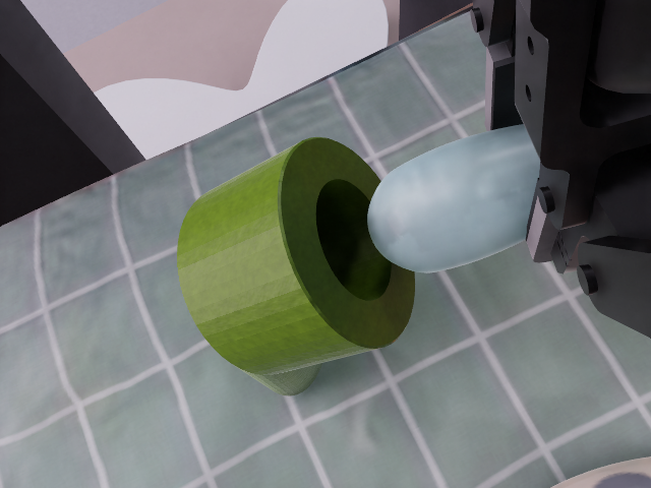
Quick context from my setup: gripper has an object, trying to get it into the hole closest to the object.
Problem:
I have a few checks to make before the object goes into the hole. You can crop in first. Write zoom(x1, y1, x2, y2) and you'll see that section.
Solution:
zoom(210, 90, 540, 420)
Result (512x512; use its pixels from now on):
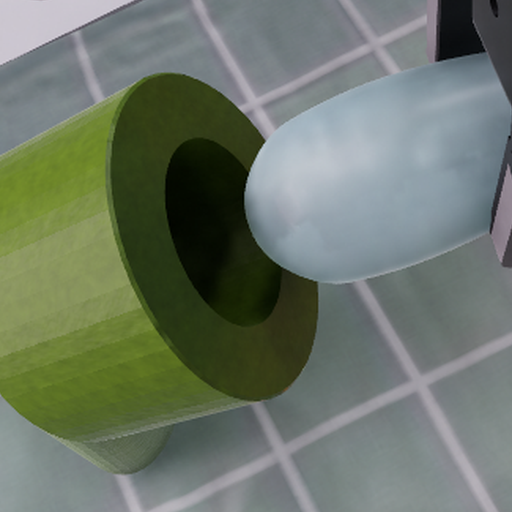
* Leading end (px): (252, 226)
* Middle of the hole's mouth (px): (226, 230)
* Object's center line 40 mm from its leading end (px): (470, 143)
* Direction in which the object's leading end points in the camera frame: [-0.87, 0.34, 0.36]
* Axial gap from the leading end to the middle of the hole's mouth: 4.1 mm
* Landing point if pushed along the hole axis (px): (233, 233)
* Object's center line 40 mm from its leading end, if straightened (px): (459, 146)
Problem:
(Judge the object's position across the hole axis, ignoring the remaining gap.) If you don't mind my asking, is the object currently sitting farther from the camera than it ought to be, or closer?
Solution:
farther
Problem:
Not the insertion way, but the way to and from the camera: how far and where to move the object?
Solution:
2.0 mm closer to the camera
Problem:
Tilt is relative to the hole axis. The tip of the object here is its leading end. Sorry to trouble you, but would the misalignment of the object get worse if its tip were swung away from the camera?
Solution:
No
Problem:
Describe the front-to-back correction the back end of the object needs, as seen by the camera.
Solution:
Leaning toward the camera
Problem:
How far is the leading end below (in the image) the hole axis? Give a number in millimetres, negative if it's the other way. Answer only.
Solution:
+1.0
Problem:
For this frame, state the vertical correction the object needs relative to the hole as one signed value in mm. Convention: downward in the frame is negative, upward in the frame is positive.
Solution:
+1.0 mm
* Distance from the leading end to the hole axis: 2.2 mm
